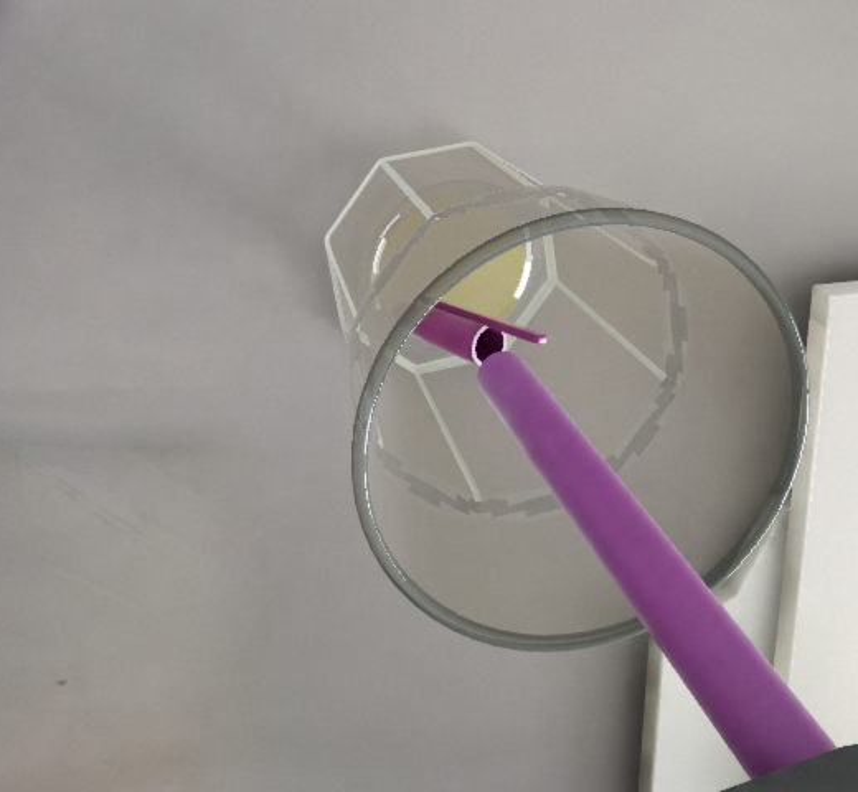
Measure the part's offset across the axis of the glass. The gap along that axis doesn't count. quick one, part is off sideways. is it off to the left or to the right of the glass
to the left
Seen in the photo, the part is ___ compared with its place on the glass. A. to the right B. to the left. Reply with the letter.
B
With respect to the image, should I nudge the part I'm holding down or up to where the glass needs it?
down
